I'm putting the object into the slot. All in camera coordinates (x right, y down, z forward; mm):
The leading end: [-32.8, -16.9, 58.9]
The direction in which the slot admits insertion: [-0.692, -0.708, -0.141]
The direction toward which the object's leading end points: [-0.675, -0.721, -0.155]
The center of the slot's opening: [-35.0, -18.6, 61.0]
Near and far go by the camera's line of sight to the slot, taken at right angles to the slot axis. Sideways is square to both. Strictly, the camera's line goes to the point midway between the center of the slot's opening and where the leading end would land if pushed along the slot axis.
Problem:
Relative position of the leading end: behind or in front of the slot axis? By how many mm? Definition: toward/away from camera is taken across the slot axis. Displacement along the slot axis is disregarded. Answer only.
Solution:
In front, 2.5 mm

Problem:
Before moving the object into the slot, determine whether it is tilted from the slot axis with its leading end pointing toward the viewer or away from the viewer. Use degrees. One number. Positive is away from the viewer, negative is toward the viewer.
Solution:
-1

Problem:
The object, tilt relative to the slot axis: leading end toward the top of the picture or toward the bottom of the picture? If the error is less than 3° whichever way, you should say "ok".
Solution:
ok
